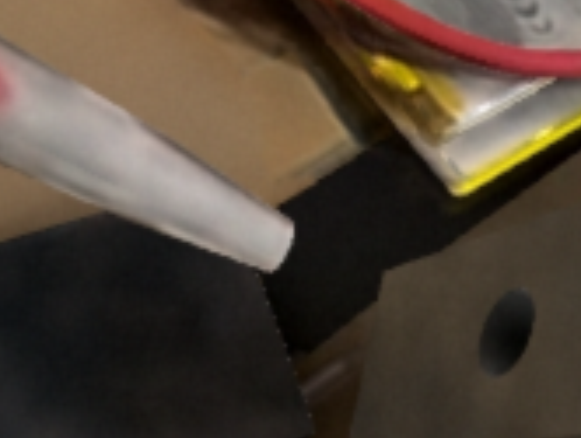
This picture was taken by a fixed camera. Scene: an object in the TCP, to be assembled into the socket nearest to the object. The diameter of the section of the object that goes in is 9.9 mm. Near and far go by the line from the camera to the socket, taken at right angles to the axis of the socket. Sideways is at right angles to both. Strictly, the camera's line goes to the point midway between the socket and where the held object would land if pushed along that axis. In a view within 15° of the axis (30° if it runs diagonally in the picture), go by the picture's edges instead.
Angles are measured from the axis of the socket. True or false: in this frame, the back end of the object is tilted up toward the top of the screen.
True
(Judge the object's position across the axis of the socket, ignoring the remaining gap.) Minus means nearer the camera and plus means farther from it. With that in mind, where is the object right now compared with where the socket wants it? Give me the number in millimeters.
+4.3 mm
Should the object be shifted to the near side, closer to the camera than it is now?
Yes
